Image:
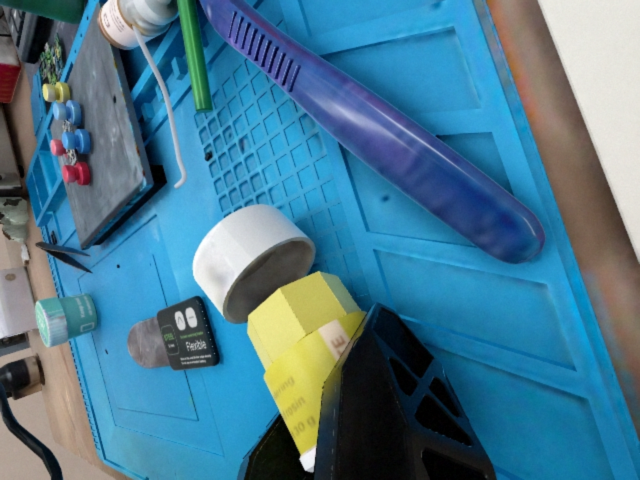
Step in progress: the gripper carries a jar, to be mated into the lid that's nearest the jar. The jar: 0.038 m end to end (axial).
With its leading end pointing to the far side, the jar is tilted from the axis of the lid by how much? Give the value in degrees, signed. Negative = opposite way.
-1

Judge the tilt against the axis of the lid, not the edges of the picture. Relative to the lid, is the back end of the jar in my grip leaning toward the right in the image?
No

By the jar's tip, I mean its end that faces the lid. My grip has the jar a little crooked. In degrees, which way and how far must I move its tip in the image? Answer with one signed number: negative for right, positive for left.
11°

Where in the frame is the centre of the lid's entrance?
(272, 281)

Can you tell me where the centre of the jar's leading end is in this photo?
(292, 303)

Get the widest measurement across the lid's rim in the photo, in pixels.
108 px

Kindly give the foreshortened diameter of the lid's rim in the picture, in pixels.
47 px

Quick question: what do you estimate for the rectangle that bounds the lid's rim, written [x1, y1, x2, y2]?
[226, 240, 312, 320]

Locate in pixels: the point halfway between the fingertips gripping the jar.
(345, 345)

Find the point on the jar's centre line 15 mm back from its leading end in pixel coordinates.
(319, 348)

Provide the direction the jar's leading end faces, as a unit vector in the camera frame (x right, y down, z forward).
[-0.51, -0.74, 0.44]

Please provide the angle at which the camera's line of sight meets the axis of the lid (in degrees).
64°

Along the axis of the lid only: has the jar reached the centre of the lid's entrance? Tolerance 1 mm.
No

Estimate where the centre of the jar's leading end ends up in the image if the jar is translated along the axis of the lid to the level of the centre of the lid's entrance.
(272, 282)

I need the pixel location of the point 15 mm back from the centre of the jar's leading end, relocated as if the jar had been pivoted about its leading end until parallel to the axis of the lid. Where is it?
(327, 341)
